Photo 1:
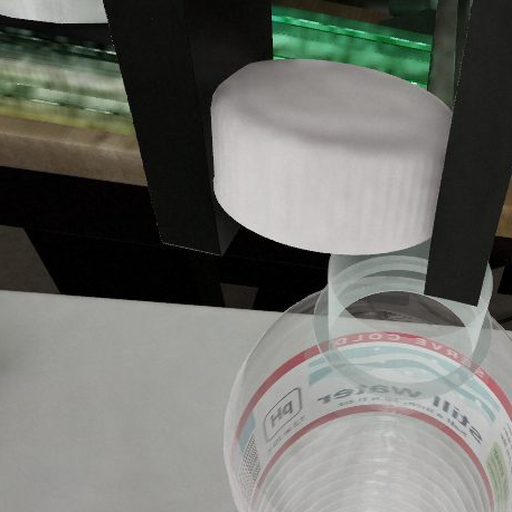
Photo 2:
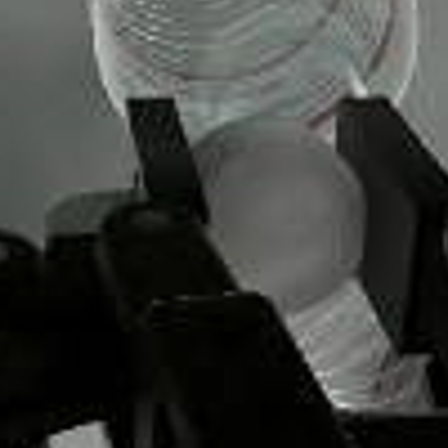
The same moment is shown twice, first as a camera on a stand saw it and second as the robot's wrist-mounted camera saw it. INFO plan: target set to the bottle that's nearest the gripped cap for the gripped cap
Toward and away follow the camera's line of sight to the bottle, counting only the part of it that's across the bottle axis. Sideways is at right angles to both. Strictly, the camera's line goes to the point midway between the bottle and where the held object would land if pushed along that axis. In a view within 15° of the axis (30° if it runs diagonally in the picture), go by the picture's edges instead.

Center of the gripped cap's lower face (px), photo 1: x=337, y=190
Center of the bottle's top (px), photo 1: x=406, y=319
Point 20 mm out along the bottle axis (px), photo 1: x=420, y=228
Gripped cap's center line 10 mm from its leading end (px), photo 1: x=343, y=111
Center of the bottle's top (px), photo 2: x=293, y=110
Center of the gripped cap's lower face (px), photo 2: x=259, y=206
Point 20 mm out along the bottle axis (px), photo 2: x=322, y=169
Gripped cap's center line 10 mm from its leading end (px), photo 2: x=273, y=229
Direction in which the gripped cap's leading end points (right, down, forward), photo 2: [-0.07, -0.24, 0.97]
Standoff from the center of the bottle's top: 25.7 mm
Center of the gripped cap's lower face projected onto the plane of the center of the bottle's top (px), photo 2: x=230, y=127
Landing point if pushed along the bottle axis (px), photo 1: x=336, y=318
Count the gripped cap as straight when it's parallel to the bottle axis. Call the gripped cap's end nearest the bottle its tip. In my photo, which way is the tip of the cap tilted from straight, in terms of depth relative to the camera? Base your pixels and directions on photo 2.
Away from the camera
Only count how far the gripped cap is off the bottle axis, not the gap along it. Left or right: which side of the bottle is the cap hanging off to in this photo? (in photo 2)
left
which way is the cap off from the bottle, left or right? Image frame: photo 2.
left
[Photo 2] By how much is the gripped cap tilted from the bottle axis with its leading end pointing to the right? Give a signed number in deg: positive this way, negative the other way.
-5
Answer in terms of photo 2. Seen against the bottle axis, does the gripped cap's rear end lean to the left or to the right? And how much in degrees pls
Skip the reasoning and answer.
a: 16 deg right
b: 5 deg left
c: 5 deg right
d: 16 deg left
c
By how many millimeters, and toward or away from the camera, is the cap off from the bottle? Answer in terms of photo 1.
1.1 mm toward the camera.
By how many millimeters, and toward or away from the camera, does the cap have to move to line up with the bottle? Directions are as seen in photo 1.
1.1 mm away from the camera.
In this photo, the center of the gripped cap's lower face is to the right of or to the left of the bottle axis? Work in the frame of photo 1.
Left
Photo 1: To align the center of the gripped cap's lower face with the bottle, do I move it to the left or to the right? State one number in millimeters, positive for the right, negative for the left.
+10.7
